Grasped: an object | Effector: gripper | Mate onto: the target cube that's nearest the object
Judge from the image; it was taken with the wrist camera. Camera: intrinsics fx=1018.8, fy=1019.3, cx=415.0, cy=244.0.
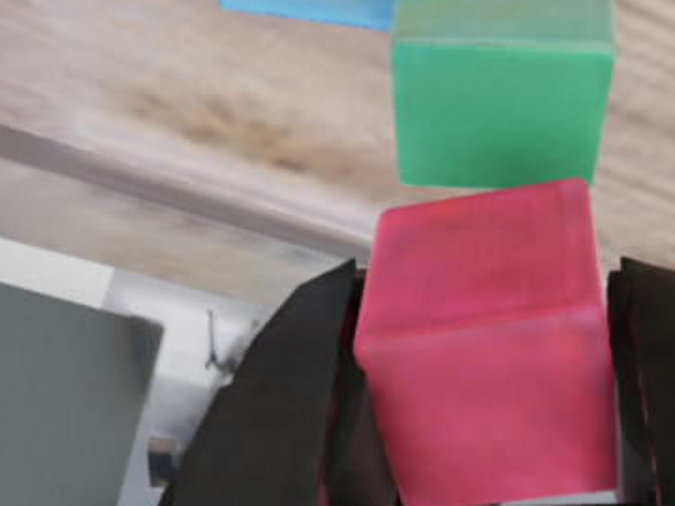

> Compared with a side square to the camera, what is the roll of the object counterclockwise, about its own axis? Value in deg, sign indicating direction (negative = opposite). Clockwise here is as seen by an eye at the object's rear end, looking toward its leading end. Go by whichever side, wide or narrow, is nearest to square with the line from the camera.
10
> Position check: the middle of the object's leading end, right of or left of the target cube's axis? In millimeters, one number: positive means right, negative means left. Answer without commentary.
0.5
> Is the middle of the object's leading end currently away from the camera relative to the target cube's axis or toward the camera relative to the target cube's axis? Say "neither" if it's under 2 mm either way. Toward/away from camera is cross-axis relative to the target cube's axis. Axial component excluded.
away
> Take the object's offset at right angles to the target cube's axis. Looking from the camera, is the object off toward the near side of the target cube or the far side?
Far side
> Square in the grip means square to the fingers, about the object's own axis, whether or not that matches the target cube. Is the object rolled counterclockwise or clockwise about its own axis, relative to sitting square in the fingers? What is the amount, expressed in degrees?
6° counterclockwise
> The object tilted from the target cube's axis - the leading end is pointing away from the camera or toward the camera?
away
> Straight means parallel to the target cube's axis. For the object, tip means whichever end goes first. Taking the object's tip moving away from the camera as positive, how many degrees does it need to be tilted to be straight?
-19°
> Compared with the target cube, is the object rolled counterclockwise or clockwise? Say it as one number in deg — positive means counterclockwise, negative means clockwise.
12
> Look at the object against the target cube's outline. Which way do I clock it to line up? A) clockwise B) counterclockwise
A
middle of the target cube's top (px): [498, 125]
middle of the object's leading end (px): [497, 277]
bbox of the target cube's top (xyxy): [386, 41, 620, 197]
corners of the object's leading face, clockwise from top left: [373, 203], [586, 171], [612, 346], [419, 369]
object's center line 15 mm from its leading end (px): [496, 343]
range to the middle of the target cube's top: 14.3 cm
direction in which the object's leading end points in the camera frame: [0.07, -0.56, 0.83]
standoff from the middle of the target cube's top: 13.1 mm
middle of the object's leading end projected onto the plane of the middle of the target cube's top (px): [499, 207]
